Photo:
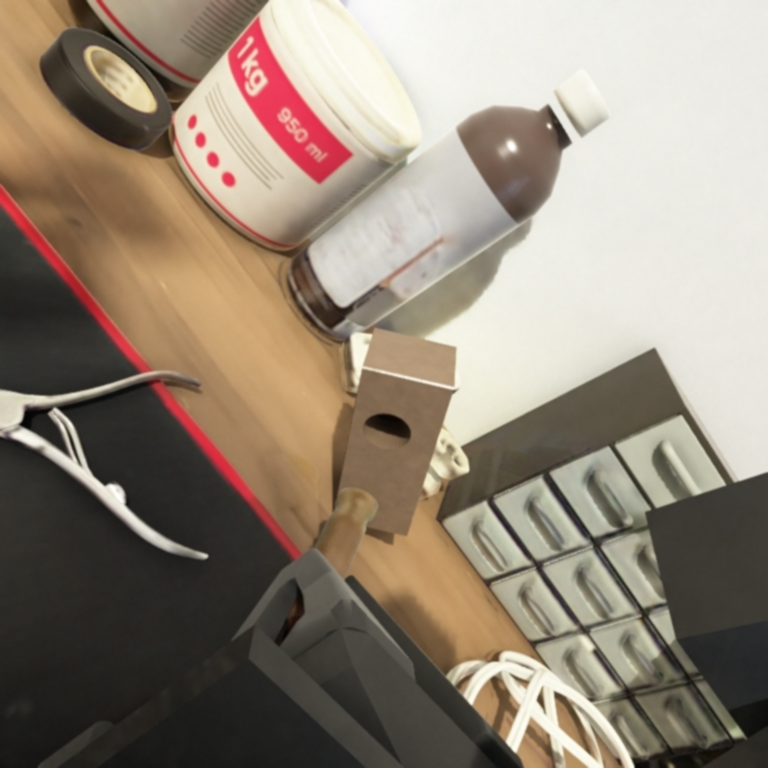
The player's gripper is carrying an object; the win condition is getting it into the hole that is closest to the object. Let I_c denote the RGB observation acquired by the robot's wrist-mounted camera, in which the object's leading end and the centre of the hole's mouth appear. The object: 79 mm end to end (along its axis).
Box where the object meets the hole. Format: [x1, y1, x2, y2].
[270, 370, 500, 600]
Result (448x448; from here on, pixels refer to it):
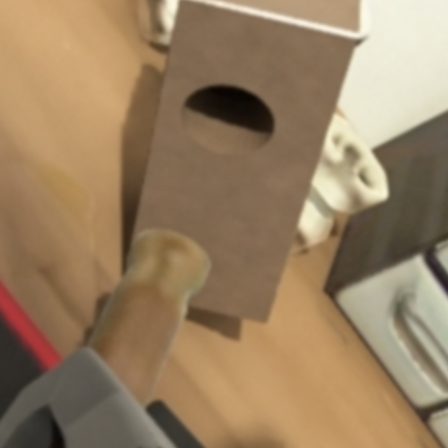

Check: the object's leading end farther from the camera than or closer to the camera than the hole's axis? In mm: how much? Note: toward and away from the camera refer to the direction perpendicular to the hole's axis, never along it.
farther, 6 mm

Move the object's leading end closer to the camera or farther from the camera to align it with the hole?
closer

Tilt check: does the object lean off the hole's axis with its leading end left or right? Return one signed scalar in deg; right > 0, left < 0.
+7.6

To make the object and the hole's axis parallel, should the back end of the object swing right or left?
right

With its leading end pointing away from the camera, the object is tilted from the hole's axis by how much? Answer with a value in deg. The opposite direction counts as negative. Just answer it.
-4.3

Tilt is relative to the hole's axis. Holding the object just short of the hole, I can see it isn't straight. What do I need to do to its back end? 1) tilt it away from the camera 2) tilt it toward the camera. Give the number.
2

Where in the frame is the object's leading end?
[173, 251]

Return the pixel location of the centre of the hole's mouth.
[227, 120]

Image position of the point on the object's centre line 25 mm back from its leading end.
[128, 357]

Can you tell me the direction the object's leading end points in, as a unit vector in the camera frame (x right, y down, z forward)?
[0.28, -0.57, 0.77]

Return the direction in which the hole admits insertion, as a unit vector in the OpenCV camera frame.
[0.14, -0.55, 0.83]

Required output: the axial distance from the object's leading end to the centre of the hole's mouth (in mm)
35 mm

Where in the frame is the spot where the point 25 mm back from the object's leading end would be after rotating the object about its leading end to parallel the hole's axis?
[148, 356]

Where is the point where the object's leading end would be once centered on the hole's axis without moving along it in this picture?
[203, 235]

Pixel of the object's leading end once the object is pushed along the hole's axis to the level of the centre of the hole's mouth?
[201, 136]
